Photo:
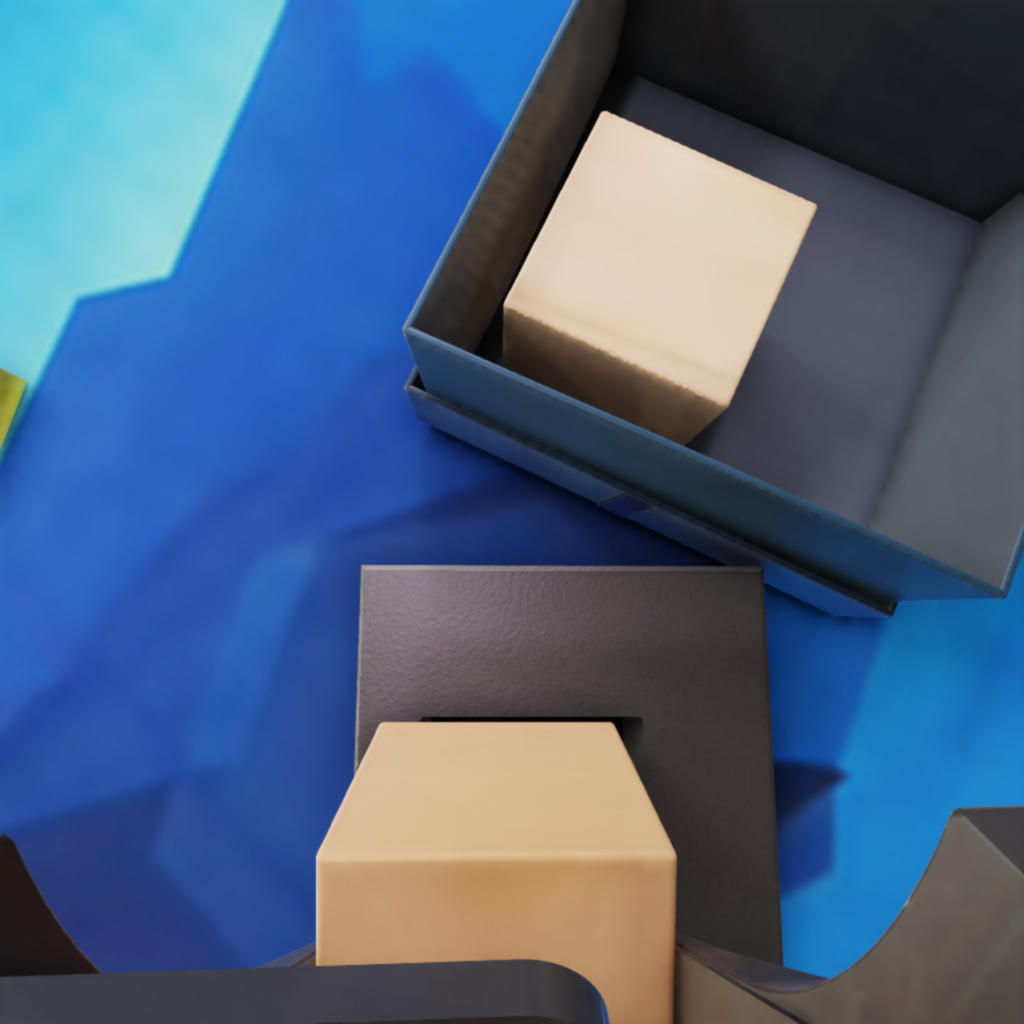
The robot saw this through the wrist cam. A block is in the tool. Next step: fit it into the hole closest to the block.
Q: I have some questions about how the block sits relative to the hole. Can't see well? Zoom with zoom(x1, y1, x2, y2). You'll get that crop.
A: zoom(200, 484, 740, 1024)
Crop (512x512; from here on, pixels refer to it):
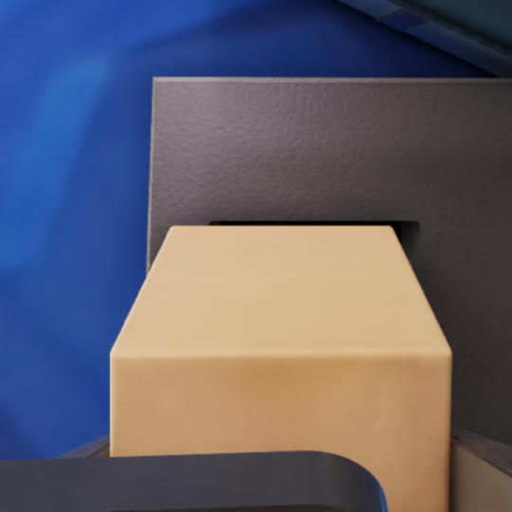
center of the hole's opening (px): (314, 335)
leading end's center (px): (281, 335)
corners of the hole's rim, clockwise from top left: (208, 220), (420, 220), (425, 454), (203, 456)
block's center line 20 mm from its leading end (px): (281, 380)
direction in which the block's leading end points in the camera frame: [-0.02, -0.05, 1.00]
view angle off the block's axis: 28.5°
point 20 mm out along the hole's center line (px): (318, 362)
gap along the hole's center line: 11.0 mm
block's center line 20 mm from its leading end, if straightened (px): (280, 364)
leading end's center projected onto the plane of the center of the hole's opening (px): (281, 322)

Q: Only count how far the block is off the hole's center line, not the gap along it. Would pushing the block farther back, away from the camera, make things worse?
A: No

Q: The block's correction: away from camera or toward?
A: Away from the camera.

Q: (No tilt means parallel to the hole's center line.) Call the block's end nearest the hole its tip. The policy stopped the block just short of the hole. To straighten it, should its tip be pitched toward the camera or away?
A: Its tip should be pitched away from the camera.

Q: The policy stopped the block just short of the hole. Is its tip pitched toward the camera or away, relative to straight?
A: Its tip is pitched toward the camera.

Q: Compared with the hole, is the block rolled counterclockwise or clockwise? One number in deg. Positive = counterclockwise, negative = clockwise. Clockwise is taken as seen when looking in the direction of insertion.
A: -0.1

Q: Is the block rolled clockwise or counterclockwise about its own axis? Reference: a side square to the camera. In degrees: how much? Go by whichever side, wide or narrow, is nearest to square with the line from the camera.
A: clockwise, 0.3°
